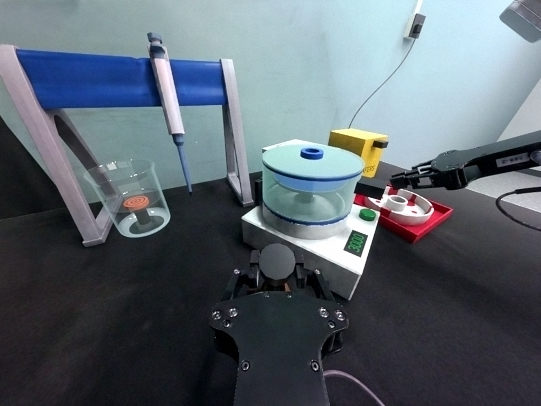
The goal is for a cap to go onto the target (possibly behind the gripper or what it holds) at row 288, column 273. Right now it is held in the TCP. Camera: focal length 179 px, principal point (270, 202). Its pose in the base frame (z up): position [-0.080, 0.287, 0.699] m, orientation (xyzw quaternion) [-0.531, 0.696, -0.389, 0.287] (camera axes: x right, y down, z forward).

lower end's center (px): (276, 268)
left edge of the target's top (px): (261, 287)
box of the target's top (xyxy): [261, 277, 285, 300]
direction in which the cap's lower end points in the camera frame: [0.00, 0.61, 0.79]
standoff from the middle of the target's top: 11.6 mm
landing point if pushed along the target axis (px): (276, 275)
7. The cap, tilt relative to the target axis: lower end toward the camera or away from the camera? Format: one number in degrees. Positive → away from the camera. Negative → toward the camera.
20
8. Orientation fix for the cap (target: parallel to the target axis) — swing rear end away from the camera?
yes
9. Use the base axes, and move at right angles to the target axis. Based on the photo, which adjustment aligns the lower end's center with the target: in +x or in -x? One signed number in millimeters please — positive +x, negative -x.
-13.7
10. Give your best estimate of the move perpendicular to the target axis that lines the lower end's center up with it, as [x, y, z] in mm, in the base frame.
[-13.7, 7.0, 0.0]
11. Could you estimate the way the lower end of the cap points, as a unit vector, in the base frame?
[0.32, -0.11, -0.94]
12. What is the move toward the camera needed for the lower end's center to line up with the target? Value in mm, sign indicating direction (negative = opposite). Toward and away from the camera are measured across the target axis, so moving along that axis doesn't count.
15.3
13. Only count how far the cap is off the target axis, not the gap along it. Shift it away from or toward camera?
Toward
